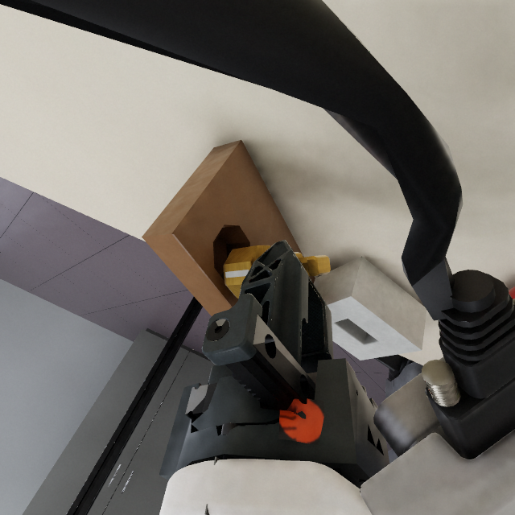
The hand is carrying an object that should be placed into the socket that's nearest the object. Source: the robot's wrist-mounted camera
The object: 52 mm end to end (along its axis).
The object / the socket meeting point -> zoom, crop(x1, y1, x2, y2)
crop(180, 170, 380, 370)
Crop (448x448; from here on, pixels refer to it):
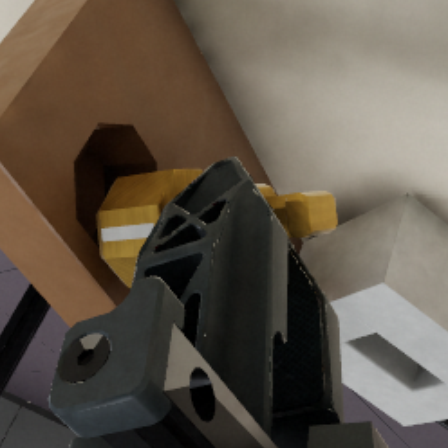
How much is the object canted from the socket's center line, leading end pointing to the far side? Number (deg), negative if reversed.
1
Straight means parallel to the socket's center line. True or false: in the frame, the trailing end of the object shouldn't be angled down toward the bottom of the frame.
False
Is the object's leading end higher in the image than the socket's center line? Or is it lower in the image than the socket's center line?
Lower
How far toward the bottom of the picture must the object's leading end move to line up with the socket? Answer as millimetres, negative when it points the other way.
-10.6
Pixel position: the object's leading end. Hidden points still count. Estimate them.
(127, 232)
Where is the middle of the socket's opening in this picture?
(119, 188)
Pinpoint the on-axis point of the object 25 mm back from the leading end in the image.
(214, 223)
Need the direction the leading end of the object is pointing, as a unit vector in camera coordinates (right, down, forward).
[-0.81, 0.10, 0.58]
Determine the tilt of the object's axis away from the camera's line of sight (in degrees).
51 degrees
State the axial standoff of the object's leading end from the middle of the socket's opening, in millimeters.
2.1 mm
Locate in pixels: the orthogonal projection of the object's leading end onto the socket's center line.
(125, 188)
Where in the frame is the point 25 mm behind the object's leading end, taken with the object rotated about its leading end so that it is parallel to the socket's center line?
(215, 231)
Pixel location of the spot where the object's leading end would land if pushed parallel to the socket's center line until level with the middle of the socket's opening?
(121, 232)
